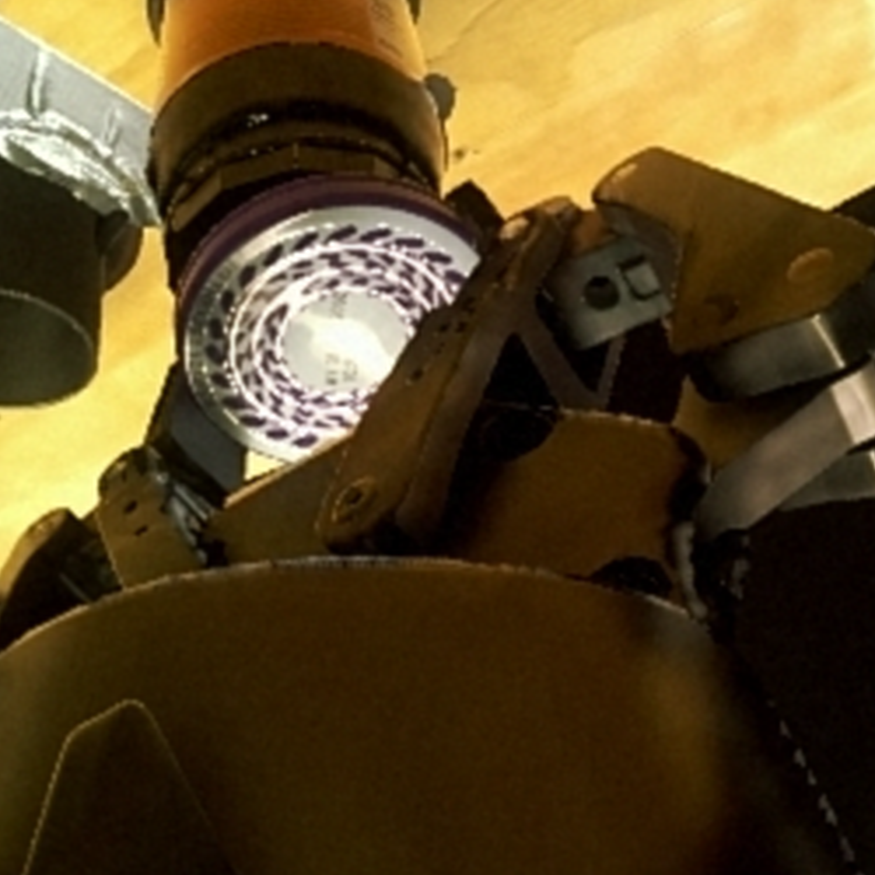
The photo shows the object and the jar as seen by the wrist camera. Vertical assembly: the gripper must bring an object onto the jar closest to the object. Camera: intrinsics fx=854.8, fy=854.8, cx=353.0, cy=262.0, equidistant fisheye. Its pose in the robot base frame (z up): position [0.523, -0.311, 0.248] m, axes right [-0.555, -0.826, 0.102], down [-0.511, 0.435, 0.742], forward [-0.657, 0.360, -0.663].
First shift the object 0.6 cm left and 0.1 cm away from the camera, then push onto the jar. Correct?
No. Tilt the object's tail end 4 degrees left and 16 degrees away from the camera, pivoting on its leading end. Then make that move, and push it straight on.

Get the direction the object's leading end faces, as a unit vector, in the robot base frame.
[-0.20, 0.20, -0.96]

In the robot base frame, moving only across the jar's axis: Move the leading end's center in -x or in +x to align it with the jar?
+x

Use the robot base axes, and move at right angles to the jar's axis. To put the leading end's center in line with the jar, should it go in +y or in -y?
+y

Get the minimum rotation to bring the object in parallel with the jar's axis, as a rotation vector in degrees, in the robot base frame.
[-12, -12, 0]
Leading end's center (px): [339, 321]
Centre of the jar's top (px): [306, 273]
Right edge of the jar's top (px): [446, 259]
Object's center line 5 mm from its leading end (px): [343, 336]
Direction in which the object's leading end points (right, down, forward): [-0.15, -0.52, 0.84]
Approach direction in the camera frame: [-0.10, -0.74, 0.66]
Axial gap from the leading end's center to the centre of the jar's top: 1.5 cm
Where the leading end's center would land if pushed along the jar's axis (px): [333, 267]
